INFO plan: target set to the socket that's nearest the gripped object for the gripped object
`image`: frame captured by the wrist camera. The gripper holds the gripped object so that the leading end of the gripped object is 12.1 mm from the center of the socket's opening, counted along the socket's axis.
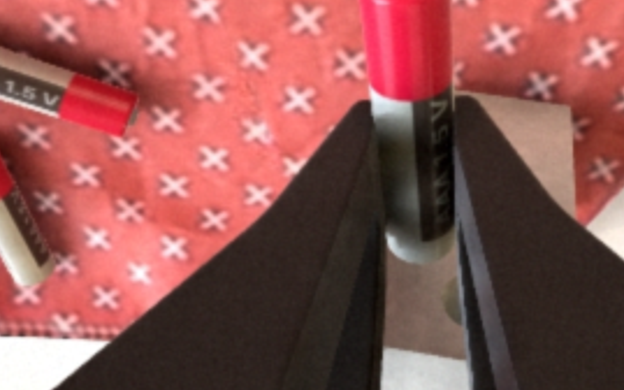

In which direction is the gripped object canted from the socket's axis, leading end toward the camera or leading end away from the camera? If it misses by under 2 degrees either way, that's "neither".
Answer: Away

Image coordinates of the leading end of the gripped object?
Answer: (422, 238)

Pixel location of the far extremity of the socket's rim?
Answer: (480, 273)

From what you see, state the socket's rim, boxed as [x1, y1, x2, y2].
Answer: [441, 272, 513, 331]

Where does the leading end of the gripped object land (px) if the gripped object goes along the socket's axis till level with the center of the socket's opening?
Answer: (416, 291)

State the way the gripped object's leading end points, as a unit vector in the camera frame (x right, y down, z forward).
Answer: [0.05, 0.78, 0.63]

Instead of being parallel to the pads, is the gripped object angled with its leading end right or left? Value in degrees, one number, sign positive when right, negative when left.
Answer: 0

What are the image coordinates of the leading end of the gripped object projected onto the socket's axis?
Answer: (488, 247)

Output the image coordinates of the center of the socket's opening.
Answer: (477, 300)

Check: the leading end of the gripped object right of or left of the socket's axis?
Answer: Left

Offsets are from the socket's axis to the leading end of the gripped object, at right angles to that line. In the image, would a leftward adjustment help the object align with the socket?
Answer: No

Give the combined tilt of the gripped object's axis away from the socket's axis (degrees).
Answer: 8 degrees

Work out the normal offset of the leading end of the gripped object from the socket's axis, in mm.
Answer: 9.7 mm
